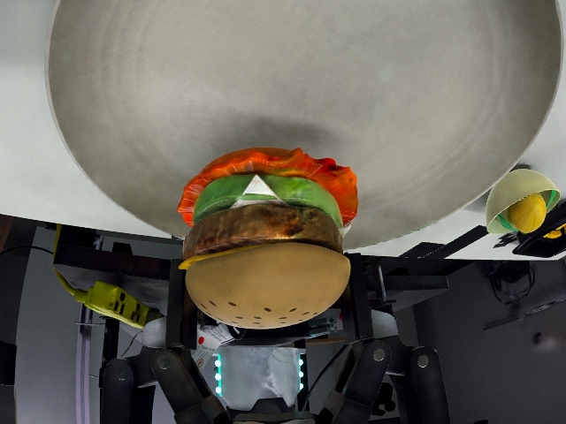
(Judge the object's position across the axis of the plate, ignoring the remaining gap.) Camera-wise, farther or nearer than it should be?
Farther
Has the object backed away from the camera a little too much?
Yes
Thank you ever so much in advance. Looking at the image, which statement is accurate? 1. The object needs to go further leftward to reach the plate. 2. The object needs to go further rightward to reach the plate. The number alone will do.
2
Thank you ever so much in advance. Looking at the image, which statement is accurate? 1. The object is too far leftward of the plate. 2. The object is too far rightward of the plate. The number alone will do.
1
